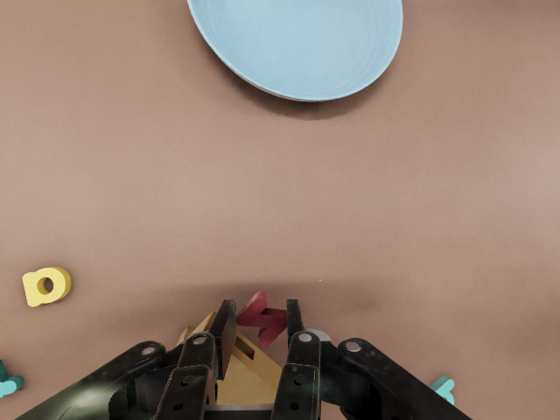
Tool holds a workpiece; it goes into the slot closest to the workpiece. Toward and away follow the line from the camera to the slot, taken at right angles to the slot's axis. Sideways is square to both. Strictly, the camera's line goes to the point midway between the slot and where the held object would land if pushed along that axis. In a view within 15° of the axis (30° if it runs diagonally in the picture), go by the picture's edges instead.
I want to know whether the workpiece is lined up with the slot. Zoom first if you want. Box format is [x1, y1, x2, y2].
[170, 270, 310, 410]
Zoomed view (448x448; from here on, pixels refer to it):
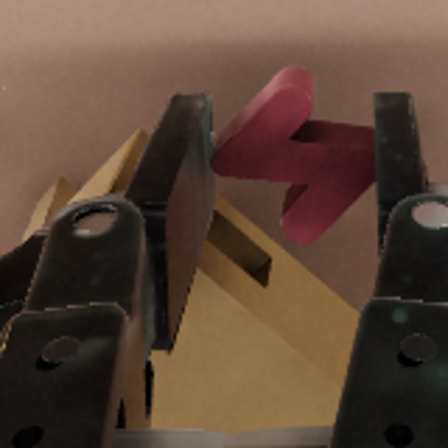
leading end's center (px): [256, 196]
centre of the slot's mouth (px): [221, 232]
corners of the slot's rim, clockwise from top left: [178, 177], [272, 257], [266, 289], [166, 206]
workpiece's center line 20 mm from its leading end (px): [331, 119]
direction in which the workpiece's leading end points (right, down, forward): [-0.67, 0.73, 0.12]
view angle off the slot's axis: 59 degrees
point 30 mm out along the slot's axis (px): [326, 127]
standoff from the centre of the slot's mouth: 15.6 mm
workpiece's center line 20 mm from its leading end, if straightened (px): [331, 121]
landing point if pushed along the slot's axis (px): [200, 253]
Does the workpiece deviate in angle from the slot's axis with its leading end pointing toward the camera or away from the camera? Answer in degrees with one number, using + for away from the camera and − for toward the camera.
-1
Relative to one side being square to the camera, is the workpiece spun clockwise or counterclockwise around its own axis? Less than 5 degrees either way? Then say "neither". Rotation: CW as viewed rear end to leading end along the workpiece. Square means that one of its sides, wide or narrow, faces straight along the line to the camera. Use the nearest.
counterclockwise
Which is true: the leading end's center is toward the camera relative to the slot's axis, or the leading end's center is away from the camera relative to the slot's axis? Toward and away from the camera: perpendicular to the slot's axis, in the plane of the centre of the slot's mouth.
toward
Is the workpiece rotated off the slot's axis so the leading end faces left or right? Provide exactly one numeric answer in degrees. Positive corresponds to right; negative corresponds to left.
1
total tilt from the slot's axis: 1 degree
